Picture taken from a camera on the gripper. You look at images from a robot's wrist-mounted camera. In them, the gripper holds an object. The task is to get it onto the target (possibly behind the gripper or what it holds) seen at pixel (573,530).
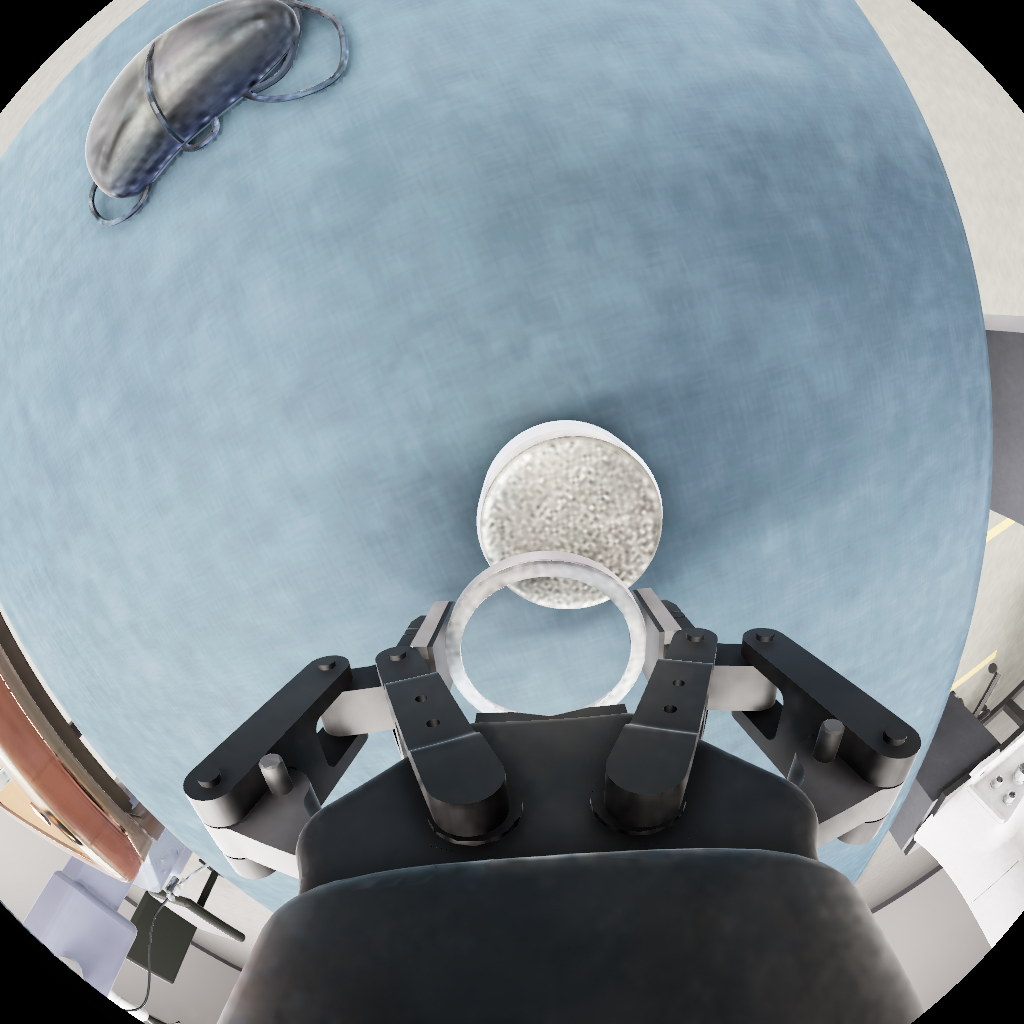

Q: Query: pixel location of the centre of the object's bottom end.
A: (545, 642)
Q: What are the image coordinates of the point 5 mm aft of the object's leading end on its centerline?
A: (546, 650)
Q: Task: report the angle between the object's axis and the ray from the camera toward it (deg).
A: 31°
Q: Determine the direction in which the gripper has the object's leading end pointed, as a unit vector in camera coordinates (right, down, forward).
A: [0.03, -0.24, 0.97]
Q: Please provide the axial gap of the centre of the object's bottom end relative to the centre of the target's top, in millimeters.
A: 6.6 mm
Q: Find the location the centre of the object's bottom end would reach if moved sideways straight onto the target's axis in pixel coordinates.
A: (576, 539)
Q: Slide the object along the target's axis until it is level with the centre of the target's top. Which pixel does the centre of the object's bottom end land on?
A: (544, 631)
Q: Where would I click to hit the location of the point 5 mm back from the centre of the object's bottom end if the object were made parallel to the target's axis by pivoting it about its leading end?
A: (546, 652)
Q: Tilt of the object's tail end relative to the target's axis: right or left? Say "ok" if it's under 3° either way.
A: ok
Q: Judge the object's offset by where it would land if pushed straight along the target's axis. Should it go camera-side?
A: Yes.
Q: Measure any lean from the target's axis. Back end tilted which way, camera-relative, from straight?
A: Toward the camera.
